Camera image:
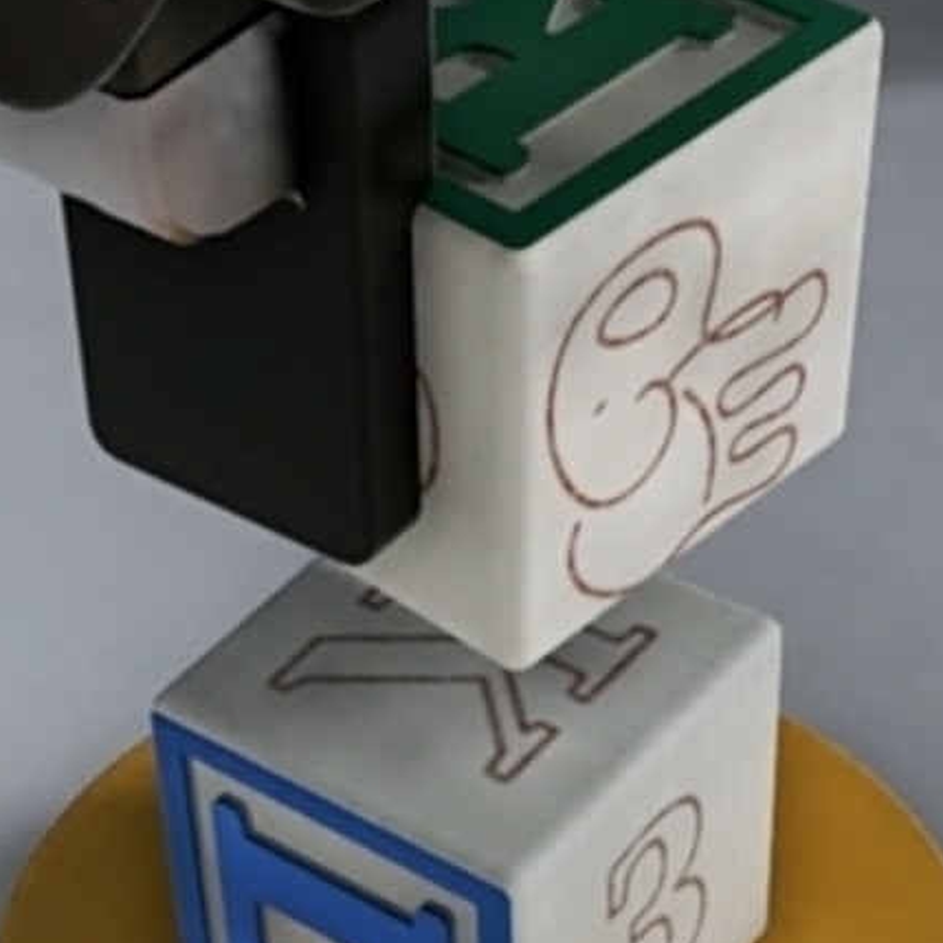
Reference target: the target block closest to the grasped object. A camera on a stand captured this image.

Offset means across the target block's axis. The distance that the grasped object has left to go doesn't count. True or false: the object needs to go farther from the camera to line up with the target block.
False

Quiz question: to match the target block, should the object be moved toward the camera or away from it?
Toward it

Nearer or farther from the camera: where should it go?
nearer

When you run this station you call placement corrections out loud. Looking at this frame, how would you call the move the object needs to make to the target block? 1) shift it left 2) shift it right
1

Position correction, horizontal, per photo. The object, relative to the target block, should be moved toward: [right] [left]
Left

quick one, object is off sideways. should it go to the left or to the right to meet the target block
to the left

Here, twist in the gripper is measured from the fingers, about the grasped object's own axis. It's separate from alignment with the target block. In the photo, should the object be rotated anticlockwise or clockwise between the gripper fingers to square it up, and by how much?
It should be rotated 7° anticlockwise between the fingers.

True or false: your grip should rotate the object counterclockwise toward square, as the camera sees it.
True

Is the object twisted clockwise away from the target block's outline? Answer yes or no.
Yes
